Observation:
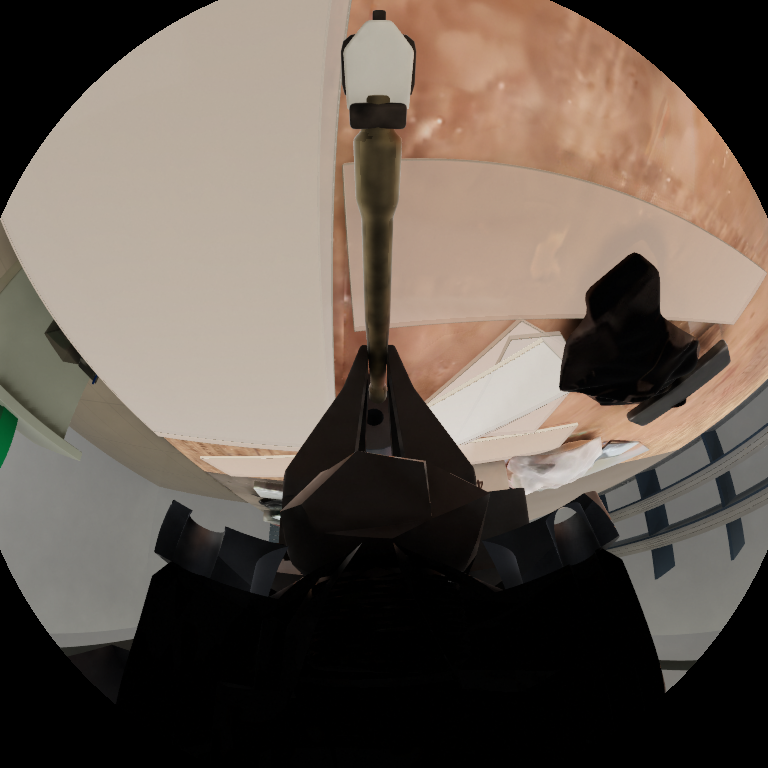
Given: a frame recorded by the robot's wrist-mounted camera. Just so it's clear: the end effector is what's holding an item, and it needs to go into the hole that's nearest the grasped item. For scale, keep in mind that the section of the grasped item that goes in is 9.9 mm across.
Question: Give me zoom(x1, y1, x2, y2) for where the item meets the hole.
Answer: zoom(330, 360, 430, 460)
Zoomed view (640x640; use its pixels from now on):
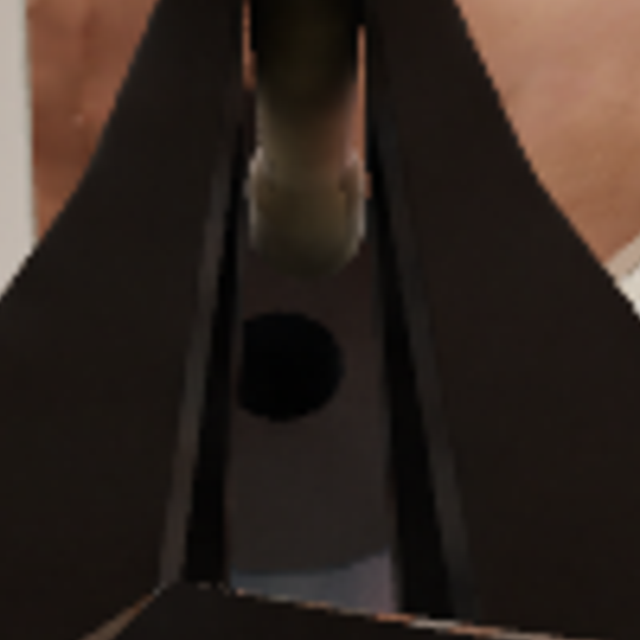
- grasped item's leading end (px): [306, 234]
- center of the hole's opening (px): [281, 365]
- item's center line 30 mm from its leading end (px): [305, 47]
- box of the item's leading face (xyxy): [251, 186, 362, 284]
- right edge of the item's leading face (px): [362, 234]
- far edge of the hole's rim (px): [282, 310]
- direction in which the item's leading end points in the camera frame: [-0.02, 0.51, 0.86]
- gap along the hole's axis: 20 mm
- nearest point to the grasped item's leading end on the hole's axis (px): [281, 258]
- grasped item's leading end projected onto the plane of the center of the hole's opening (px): [304, 342]

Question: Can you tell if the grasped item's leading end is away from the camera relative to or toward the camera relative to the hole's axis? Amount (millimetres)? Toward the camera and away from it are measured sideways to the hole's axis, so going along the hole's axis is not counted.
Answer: away, 3 mm

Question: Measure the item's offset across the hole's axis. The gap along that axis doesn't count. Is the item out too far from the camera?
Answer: Yes

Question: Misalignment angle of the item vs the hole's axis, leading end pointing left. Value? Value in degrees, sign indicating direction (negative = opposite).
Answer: -1

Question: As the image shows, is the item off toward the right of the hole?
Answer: Yes

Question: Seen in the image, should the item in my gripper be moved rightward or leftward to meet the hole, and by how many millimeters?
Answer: Leftward, 2 mm
